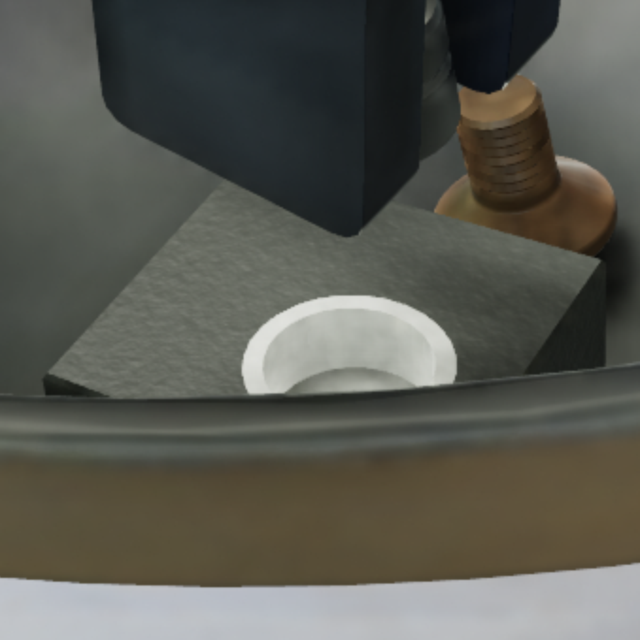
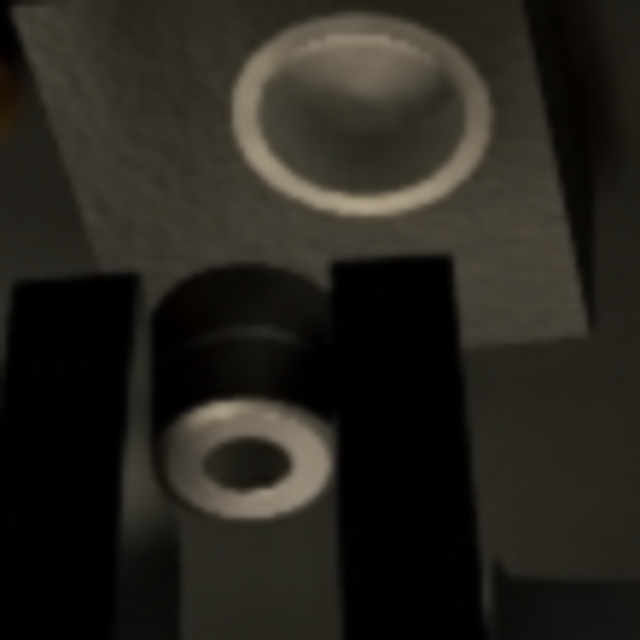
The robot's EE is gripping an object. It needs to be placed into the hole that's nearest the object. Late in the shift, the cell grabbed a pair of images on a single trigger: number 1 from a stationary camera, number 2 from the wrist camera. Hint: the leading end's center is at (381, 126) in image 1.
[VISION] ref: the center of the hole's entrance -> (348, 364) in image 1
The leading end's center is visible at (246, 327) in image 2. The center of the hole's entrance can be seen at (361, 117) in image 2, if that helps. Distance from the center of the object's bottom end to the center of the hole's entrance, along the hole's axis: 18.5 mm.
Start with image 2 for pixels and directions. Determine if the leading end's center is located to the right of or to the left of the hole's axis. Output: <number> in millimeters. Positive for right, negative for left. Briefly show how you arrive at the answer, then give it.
Leading end at (246, 327), hole at (361, 117)
Gap along the axis ≈ 18.5 mm
Pushed straight in, it lands at (269, 116)
Its miss has a component of 91.5 px left
Scale that way ≈ 16.68 px/mm
Offset = 91.5 / 16.68 = 5.5 mm
Final answer: -5.5
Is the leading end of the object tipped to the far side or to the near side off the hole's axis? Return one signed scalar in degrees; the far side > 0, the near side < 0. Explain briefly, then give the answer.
If it were straight, the object would be seen about 44° from end-on
It's seen about 48° from end-on
Its back end leans 48 - 44 = 4° to the far side, so its leading end points to the near side
Final answer: -4
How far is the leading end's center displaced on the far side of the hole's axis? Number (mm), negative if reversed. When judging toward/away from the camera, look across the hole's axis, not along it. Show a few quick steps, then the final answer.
Image 2: leading end at (246, 327), hole at (361, 117)
Image 1: leading end at (381, 126), hole at (348, 364)
Let g be the gap along the axis, d the offset away from image 2's camera, and s the offset to the right in image 2
s ≈ -5.5 mm
In image 2 it looks 12.2 mm out along the axis: 0.64 g + 0.77 d + 0.02 s = 12.2
In image 1 it looks 3.6 mm across the axis (right is positive): -0.69 d - 0.73 s = 3.6
Solving: g = 18.5 mm, d = 0.6 mm
Final answer: +0.6
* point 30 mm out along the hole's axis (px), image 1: (321, 27)
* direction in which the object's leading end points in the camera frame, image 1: [0.28, 0.80, 0.53]
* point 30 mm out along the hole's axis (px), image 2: (333, 475)
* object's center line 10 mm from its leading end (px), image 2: (248, 463)
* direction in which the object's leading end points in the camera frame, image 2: [0.00, -0.76, 0.65]
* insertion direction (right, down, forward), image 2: [0.08, -0.70, 0.71]
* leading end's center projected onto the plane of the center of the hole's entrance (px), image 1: (393, 323)
